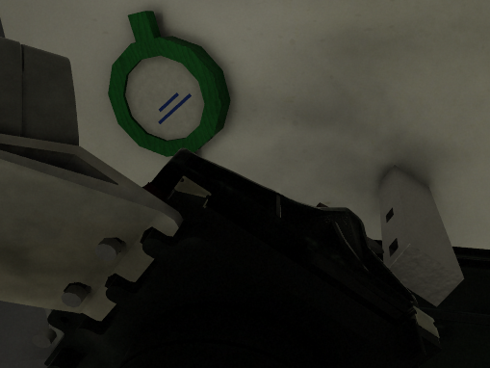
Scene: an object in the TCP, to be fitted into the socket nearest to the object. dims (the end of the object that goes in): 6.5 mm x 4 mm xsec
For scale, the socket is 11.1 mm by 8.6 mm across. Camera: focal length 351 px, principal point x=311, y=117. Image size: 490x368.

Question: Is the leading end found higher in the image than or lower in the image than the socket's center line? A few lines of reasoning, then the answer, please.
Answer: Leading end at x=382, y=250, socket at x=393, y=247
Gap along the axis ≈ 5.1 mm
Pushed straight in, it lands at x=389, y=255
Its miss has a component of 8.7 px down in the image
Scale that way ≈ 1.64 px/mm
Offset = 8.7 / 1.64 = 5.3 mm
Final answer: lower

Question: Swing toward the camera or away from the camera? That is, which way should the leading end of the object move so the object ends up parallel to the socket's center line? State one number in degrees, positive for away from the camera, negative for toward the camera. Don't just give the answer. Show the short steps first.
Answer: If it were straight, the object would be seen about 69° from end-on
It's seen about 47° from end-on
Its back end leans 69 - 47 = 22° toward the camera, so its leading end points away from the camera
Final answer: -22
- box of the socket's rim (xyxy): [388, 237, 398, 257]
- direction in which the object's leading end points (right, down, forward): [0.77, 0.49, 0.40]
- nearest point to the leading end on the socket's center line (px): x=386, y=242
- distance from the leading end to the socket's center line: 5.4 mm
